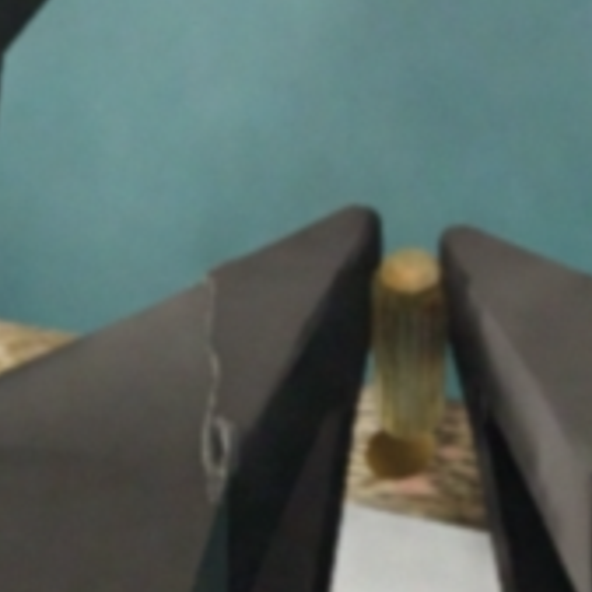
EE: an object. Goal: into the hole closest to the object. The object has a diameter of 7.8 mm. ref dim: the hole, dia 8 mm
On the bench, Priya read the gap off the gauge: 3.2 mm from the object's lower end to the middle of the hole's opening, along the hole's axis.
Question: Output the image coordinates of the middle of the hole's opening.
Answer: (399, 450)
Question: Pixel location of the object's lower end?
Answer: (408, 418)
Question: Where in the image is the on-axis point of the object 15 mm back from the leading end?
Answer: (409, 331)
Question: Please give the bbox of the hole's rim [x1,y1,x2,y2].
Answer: [364, 420, 434, 481]
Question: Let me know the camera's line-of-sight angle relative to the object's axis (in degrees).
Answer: 36°
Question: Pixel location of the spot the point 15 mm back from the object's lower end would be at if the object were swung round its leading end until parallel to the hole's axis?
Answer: (372, 332)
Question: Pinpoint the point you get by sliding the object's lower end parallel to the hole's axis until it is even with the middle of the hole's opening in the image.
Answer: (416, 435)
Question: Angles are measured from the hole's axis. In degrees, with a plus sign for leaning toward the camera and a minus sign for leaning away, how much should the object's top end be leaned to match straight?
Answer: -6°
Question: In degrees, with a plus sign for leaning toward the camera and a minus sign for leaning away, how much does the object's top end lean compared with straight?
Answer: +6°
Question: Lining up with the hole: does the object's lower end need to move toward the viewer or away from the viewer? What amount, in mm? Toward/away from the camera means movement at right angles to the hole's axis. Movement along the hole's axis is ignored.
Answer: toward, 1 mm
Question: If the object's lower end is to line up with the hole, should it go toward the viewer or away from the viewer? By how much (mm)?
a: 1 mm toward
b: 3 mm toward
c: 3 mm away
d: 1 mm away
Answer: a
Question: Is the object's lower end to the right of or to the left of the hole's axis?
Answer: right
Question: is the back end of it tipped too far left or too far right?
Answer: right
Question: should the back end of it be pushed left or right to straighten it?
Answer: left
